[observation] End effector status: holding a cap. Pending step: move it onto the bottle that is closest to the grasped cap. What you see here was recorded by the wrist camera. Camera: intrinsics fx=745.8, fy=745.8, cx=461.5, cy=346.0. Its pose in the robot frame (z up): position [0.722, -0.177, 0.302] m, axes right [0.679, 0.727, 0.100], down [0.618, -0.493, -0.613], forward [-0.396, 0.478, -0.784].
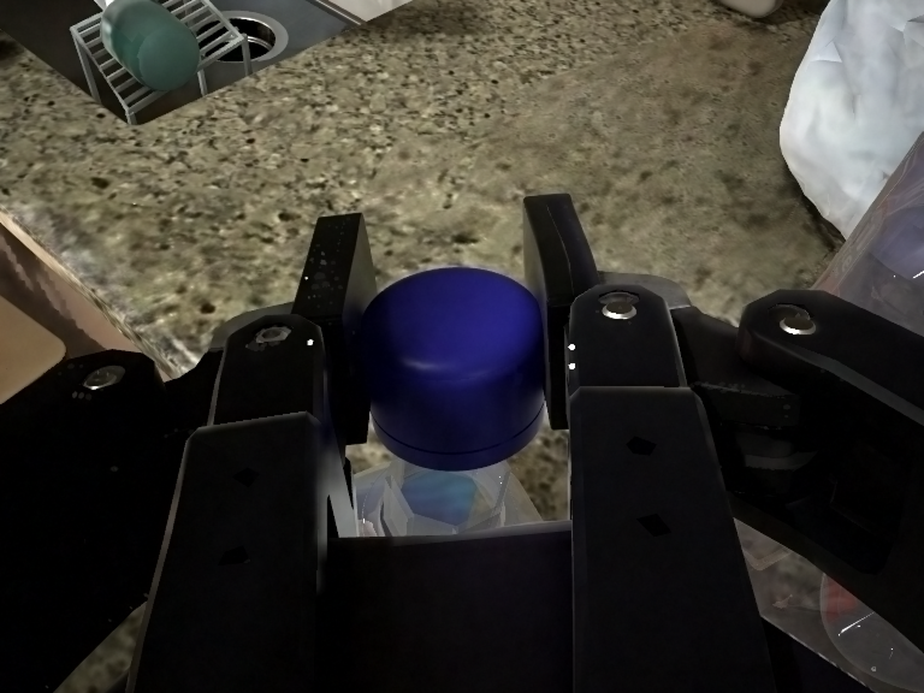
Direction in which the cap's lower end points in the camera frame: [0.06, 0.79, 0.61]
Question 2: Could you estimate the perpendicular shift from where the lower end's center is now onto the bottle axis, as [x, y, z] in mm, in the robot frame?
[1.7, -1.3, 0.0]
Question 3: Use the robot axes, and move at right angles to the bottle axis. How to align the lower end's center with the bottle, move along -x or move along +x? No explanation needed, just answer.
+x
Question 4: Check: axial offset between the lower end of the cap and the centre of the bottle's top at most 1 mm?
No
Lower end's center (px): (458, 408)
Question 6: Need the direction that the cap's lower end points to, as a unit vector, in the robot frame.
[0.28, -0.05, -0.96]
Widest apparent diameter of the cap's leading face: 173 px
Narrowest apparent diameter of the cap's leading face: 118 px
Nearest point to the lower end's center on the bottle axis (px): (459, 418)
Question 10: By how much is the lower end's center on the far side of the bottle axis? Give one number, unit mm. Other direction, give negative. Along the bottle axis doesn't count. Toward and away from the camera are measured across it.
+2.1
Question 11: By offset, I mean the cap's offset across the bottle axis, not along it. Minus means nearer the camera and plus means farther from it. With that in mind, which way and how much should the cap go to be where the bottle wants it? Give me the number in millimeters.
-2.1 mm
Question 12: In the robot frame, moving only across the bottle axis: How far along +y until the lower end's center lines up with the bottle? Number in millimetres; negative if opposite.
-1.3
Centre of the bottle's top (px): (449, 473)
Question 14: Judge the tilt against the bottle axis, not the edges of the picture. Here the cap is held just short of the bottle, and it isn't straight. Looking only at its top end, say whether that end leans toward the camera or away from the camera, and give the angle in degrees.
Away from the camera, 13°
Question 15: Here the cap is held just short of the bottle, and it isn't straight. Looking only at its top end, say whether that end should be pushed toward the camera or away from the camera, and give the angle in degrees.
Toward the camera, 13°
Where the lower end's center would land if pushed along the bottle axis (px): (448, 463)
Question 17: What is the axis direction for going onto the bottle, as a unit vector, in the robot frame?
[0.00, 0.00, -1.00]
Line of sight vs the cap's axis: 47°
